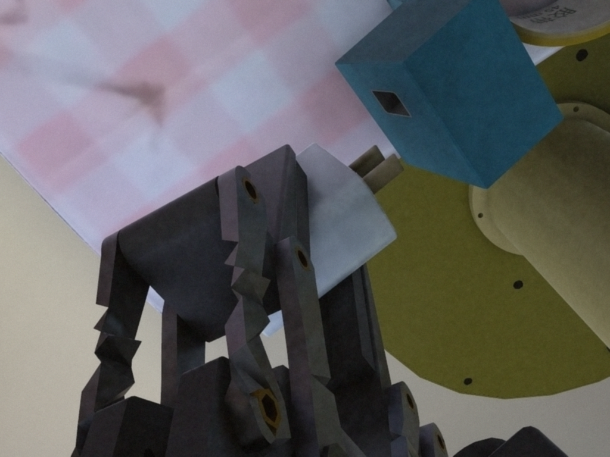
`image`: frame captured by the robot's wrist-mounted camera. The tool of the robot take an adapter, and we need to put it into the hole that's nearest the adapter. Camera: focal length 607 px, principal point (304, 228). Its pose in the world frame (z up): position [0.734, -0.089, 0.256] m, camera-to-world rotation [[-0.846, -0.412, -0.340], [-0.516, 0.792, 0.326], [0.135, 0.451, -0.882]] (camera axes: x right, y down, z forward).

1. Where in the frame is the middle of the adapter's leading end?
(390, 156)

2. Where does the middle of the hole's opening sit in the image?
(390, 103)

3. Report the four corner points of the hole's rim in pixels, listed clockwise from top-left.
(371, 90), (394, 92), (410, 116), (386, 112)

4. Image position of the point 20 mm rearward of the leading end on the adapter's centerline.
(340, 193)

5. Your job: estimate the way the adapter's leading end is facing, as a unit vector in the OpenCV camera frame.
[0.80, -0.60, 0.04]

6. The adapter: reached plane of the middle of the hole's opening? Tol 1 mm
No

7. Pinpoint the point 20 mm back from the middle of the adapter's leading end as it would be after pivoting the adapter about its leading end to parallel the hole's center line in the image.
(344, 197)

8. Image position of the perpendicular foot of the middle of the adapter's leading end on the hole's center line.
(364, 126)

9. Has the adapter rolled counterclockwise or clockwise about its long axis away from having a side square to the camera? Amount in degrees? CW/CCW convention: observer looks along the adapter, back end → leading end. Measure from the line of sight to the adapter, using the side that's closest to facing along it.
Clockwise, 27 degrees

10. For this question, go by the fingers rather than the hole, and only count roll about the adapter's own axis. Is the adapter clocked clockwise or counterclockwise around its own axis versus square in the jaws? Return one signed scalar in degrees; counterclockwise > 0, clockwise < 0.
3

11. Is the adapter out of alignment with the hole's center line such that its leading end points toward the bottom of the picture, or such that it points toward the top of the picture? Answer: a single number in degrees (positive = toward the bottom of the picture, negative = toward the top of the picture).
5

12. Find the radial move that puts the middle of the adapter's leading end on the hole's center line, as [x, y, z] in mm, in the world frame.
[11.2, -3.2, -5.0]

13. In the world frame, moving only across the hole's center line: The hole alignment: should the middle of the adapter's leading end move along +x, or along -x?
+x

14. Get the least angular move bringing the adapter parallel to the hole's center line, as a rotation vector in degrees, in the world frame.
[3, -2, 4]
